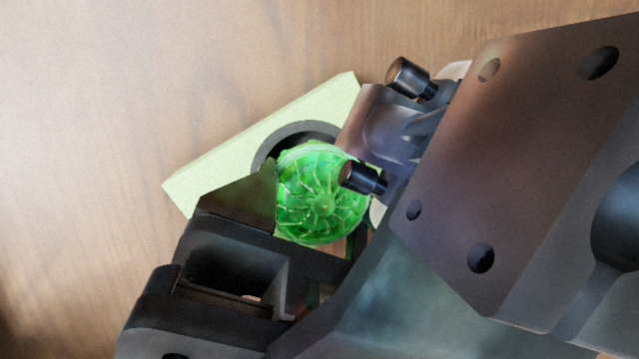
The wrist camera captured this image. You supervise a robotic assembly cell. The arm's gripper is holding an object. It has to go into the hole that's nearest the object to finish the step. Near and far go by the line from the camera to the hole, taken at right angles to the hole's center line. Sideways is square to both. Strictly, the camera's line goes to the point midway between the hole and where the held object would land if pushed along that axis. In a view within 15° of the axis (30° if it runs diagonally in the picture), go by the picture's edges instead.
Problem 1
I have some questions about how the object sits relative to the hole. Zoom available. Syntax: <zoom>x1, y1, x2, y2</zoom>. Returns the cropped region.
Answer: <zoom>220, 60, 420, 260</zoom>
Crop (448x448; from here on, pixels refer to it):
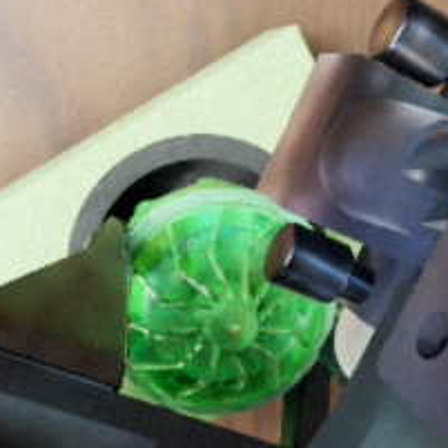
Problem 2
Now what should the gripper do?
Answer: Shift the object 3.0 mm nearer to the camera. Then push it straight in.
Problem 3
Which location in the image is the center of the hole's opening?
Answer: (200, 266)
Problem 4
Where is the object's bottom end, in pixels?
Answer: (207, 279)
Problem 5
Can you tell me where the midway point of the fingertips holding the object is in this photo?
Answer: (215, 282)
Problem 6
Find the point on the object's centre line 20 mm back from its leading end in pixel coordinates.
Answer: (221, 305)
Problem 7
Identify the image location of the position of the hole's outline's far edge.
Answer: (242, 354)
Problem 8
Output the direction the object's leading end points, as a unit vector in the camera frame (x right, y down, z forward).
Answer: [-0.17, -0.27, 0.95]
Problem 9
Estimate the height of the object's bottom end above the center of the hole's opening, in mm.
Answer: 2.1 mm
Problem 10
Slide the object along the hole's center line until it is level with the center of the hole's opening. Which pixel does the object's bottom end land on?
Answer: (206, 276)
